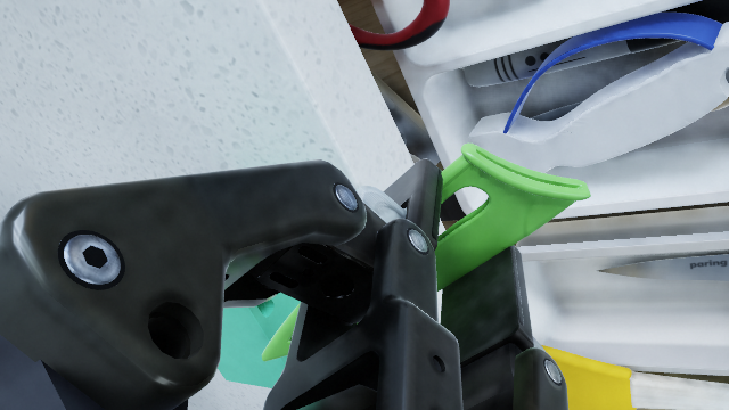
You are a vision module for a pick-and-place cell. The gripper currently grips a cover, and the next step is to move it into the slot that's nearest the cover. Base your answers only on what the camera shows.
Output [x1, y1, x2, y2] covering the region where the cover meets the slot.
[150, 210, 350, 410]
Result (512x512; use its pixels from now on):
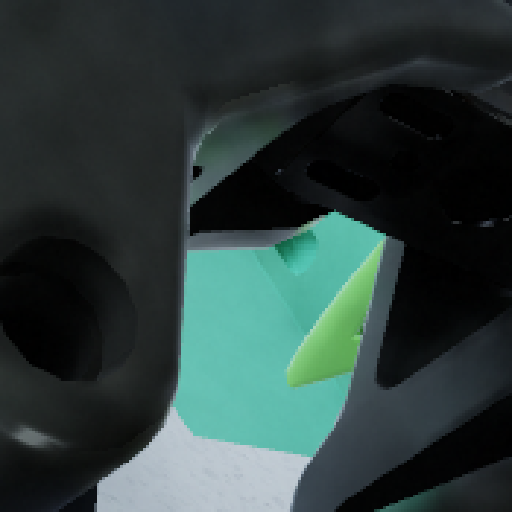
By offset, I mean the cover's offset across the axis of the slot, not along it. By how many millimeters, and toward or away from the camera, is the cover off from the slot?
6 mm toward the camera.
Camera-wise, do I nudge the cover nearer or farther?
farther
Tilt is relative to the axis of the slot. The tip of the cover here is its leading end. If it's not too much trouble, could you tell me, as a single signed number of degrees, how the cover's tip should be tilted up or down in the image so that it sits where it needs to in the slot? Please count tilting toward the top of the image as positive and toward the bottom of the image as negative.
+30°
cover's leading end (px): (293, 374)
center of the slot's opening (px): (283, 222)
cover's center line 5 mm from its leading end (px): (322, 356)
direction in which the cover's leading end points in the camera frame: [-0.74, 0.53, 0.40]
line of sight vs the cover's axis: 51 deg
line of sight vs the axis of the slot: 46 deg
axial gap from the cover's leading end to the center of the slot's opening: 11 mm
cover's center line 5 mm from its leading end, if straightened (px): (324, 378)
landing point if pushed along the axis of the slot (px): (231, 365)
